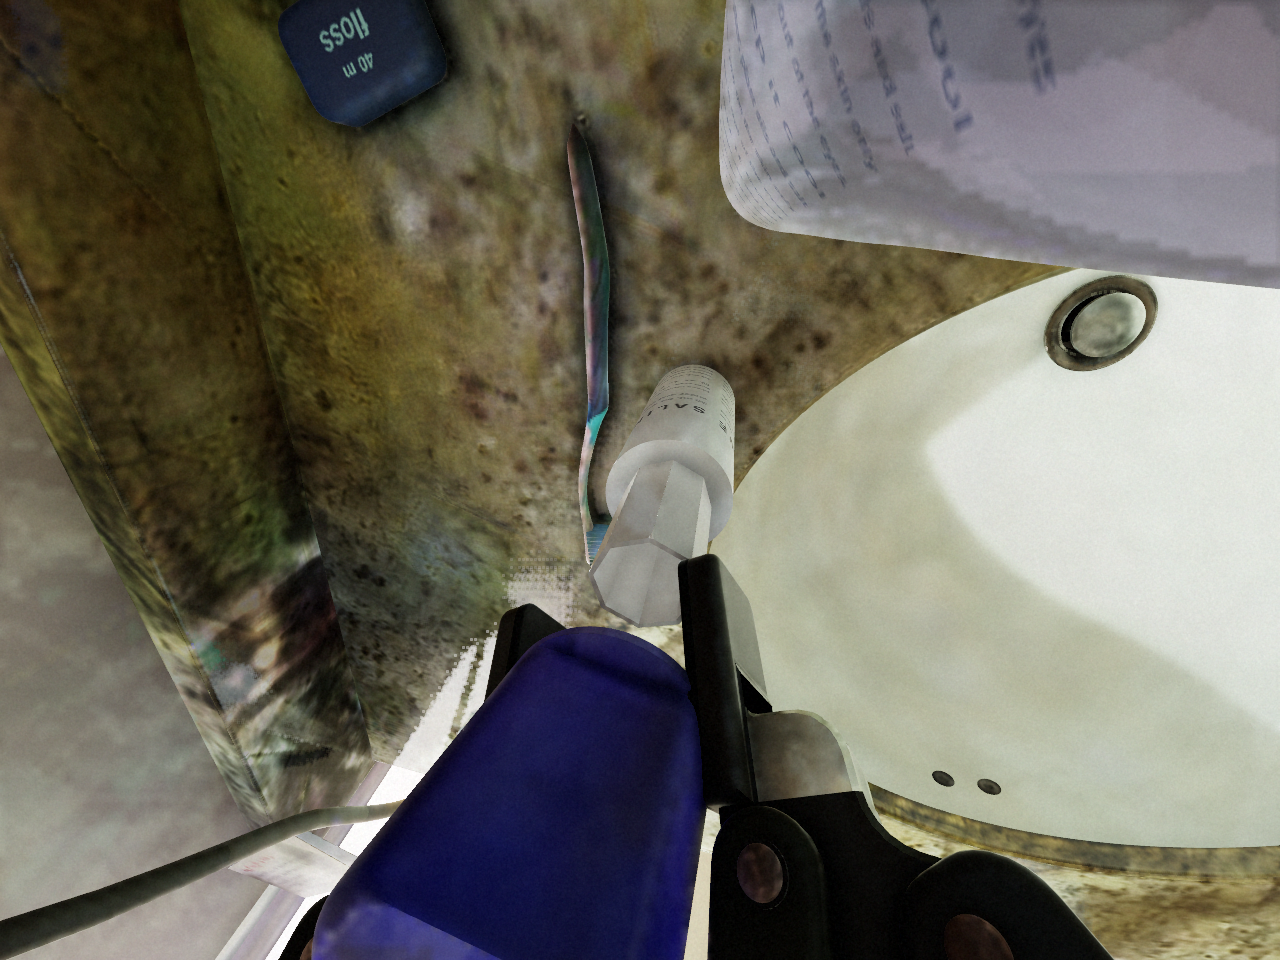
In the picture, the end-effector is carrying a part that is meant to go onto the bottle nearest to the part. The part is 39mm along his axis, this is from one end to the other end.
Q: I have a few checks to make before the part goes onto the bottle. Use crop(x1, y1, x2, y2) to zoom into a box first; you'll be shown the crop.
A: crop(340, 370, 930, 960)
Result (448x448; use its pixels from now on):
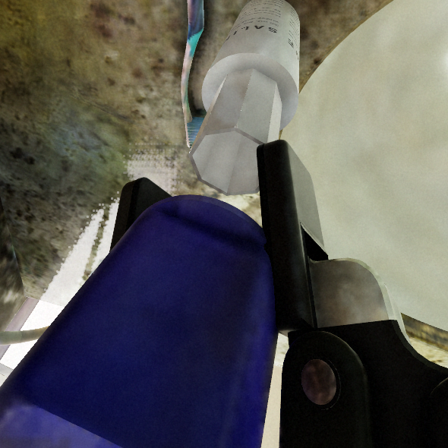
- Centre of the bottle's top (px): (230,163)
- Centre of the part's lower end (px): (201,269)
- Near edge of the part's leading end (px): (223,199)
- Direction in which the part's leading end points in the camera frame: [0.24, -0.21, 0.95]
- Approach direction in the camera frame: [0.18, -0.45, 0.87]
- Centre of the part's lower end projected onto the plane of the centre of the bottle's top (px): (225,181)
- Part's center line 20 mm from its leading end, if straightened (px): (171,380)
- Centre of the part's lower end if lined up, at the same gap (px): (207,250)

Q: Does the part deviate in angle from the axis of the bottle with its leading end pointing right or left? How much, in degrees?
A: 7 degrees right

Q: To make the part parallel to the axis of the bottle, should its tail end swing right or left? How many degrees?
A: 7 degrees right

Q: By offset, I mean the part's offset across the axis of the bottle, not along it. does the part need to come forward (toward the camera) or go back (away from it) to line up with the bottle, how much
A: forward, 7 mm

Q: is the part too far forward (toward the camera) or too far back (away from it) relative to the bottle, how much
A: too far back, 7 mm

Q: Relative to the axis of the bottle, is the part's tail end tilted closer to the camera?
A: Yes

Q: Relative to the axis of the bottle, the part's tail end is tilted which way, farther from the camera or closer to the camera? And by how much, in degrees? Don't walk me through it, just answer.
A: 13 degrees closer
